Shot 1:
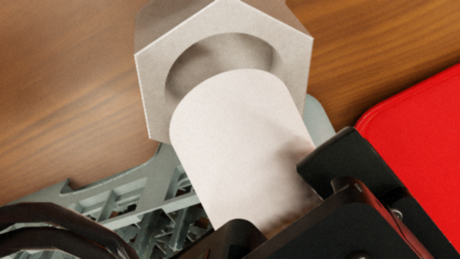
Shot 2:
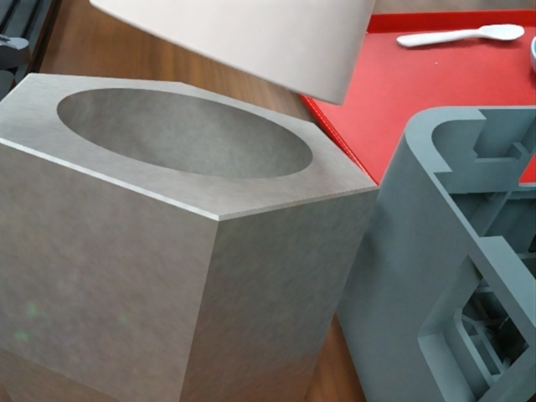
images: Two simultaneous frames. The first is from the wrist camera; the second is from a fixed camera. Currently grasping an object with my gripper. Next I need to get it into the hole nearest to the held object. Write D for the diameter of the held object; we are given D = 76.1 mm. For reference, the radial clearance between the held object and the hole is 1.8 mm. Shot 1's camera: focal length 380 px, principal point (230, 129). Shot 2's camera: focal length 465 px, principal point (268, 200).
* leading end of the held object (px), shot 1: (231, 121)
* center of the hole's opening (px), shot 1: (227, 91)
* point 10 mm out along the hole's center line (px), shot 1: (230, 100)
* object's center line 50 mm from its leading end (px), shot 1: (262, 185)
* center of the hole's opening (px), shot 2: (192, 125)
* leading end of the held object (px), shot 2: (222, 56)
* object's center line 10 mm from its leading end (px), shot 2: (234, 23)
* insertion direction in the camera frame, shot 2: [-0.23, 0.89, 0.40]
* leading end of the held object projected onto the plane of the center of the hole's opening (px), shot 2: (208, 132)
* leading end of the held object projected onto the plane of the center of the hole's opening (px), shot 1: (225, 99)
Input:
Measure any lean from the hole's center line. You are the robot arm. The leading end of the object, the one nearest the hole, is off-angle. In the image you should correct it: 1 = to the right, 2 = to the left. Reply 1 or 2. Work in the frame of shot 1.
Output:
1
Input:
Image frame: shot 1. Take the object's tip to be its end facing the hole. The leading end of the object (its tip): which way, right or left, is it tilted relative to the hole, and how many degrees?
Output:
Left, 6.2°
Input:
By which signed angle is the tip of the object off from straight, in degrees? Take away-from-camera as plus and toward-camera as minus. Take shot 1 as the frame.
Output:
-8.0°
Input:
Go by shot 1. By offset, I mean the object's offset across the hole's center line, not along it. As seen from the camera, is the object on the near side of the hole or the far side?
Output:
far
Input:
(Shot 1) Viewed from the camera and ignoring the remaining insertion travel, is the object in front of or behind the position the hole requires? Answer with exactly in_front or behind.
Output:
behind
